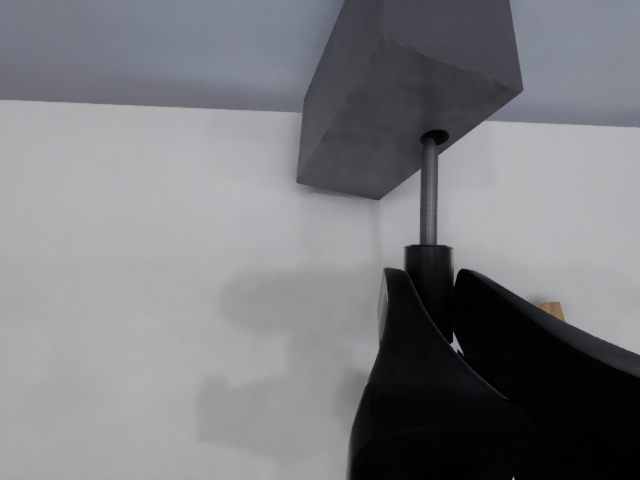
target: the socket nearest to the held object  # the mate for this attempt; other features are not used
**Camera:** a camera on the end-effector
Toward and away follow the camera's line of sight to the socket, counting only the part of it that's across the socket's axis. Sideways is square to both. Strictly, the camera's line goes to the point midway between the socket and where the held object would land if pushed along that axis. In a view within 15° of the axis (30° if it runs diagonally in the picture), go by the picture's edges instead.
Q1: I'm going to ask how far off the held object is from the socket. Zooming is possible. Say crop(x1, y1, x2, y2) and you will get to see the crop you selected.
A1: crop(370, 100, 490, 220)
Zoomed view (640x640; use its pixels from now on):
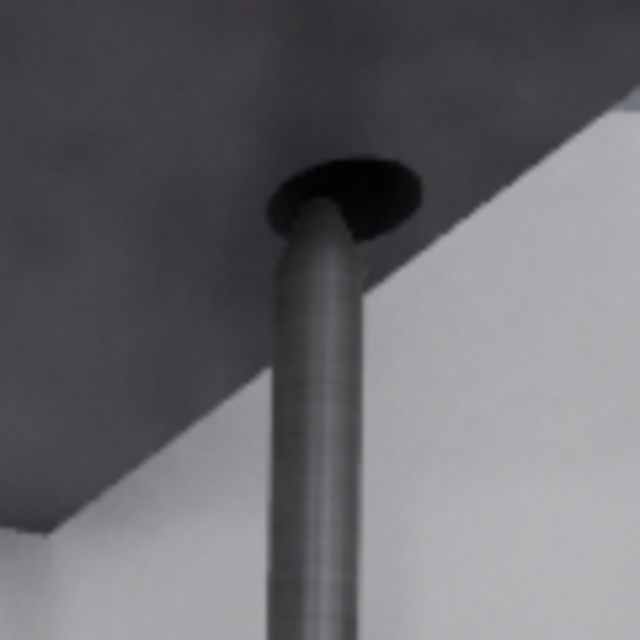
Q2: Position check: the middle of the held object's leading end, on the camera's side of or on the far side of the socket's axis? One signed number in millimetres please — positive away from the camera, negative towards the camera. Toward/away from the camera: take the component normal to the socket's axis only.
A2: -1.9
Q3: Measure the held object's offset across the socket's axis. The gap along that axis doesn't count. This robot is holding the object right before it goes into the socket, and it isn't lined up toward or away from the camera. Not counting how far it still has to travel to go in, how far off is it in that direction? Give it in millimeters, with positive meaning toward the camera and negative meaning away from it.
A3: +1.9 mm
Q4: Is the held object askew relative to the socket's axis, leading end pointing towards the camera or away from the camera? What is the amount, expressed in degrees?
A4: towards, 13 degrees
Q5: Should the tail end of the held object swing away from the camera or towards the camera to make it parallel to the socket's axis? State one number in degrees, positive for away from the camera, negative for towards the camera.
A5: -13
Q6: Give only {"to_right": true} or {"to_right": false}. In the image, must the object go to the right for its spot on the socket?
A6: {"to_right": true}
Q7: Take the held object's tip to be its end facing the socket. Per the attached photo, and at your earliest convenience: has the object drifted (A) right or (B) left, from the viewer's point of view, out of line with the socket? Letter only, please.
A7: B
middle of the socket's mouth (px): (343, 204)
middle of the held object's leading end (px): (319, 201)
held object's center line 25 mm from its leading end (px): (313, 557)
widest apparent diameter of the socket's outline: 160 px
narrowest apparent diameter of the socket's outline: 86 px
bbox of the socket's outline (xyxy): [266, 157, 423, 246]
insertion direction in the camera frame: [0.06, -0.95, 0.29]
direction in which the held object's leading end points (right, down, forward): [0.04, -1.00, 0.07]
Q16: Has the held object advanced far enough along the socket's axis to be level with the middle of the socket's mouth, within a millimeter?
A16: yes
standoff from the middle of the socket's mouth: 0.8 mm
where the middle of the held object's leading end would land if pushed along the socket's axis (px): (319, 191)
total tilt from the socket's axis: 13 degrees
